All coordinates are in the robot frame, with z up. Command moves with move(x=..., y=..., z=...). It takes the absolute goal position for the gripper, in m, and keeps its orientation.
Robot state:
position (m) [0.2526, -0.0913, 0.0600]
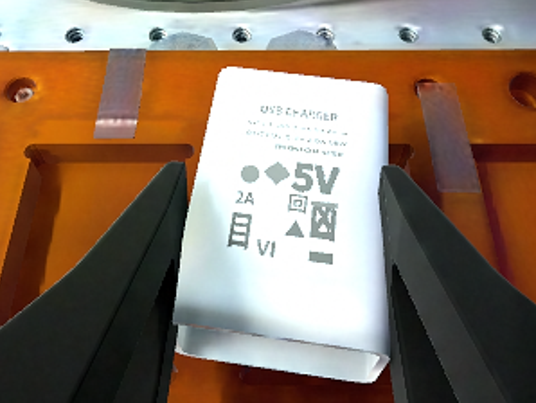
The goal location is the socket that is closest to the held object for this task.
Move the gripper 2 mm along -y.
move(x=0.2526, y=-0.0933, z=0.0600)
